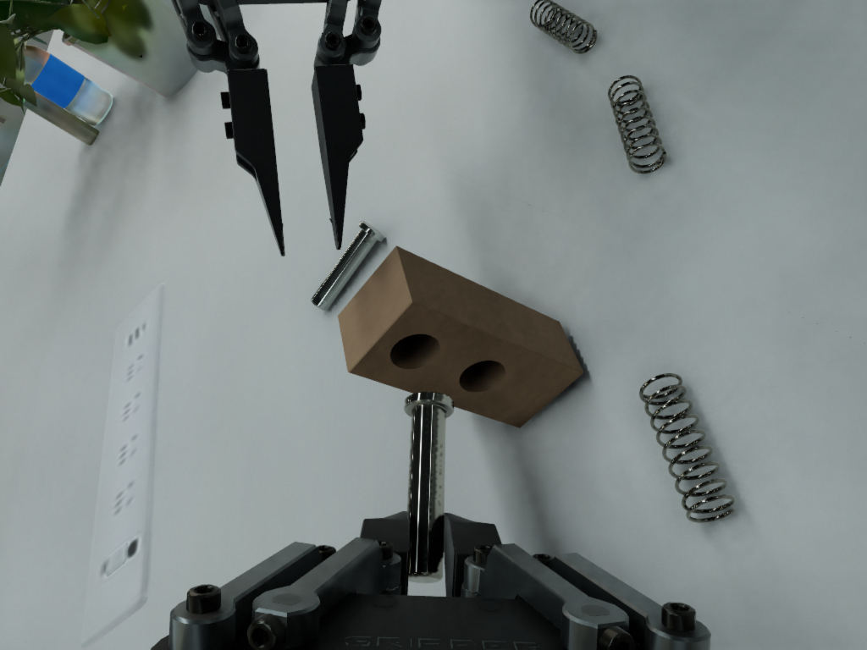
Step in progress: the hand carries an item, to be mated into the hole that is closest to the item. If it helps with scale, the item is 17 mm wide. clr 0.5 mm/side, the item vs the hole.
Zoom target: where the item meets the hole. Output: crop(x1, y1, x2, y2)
crop(320, 290, 610, 580)
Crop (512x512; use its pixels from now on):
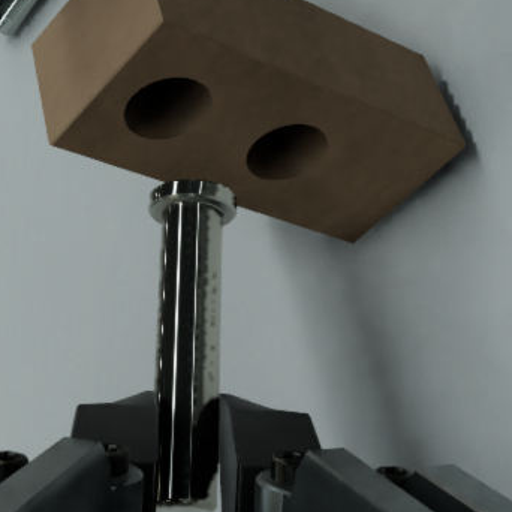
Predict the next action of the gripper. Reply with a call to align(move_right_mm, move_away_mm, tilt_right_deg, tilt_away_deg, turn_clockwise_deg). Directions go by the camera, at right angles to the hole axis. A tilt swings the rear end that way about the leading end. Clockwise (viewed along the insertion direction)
align(-0.1, -5.2, 15, -11, 0)
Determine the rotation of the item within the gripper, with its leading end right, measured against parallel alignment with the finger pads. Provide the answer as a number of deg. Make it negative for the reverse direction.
0
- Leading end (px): (192, 197)
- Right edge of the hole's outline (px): (212, 97)
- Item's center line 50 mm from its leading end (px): (184, 461)
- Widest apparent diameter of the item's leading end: 88 px
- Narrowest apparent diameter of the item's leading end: 37 px
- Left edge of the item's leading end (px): (149, 198)
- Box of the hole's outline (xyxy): [124, 77, 212, 139]
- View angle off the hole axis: 49 degrees
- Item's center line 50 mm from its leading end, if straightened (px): (256, 430)
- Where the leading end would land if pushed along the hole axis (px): (173, 125)
